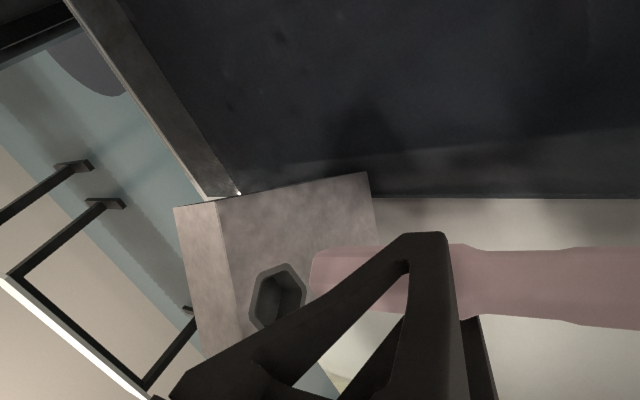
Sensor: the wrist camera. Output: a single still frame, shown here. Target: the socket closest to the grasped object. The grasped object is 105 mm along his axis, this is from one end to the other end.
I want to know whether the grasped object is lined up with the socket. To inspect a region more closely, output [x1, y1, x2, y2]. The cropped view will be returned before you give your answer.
[220, 40, 580, 400]
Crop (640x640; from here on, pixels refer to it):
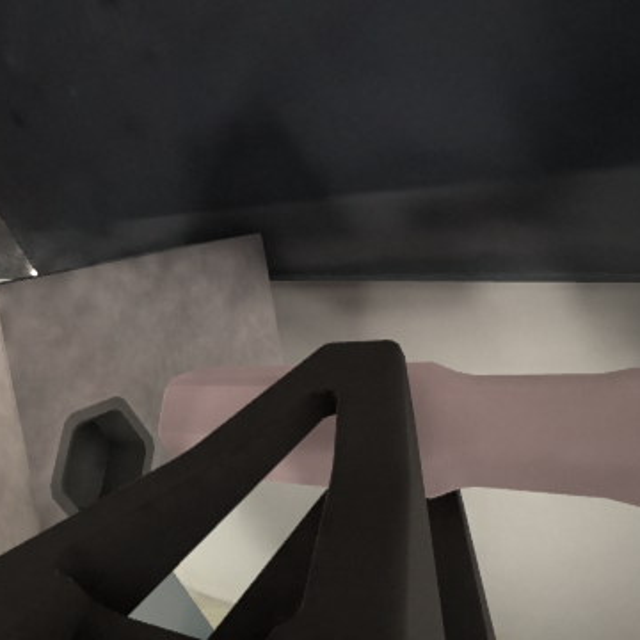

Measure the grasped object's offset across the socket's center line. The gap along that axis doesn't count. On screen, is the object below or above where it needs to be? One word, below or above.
above

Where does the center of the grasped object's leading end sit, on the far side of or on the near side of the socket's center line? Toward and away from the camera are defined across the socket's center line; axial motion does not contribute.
far side

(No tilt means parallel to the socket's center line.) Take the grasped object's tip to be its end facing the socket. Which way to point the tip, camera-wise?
Away from the camera.

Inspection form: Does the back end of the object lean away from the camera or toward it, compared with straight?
The back end leans 2° away from the camera.

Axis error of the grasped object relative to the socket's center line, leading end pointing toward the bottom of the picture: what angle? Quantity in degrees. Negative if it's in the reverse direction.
1

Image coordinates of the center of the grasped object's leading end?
(189, 419)

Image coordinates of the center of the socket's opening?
(106, 465)

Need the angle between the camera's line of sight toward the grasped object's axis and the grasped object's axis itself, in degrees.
49

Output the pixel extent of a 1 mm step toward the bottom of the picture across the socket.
4.5

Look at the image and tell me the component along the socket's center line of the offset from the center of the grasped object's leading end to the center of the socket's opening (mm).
21.6

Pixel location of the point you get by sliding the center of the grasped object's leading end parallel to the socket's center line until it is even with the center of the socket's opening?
(122, 414)

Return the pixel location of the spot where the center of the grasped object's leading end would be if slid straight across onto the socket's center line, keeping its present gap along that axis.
(173, 475)
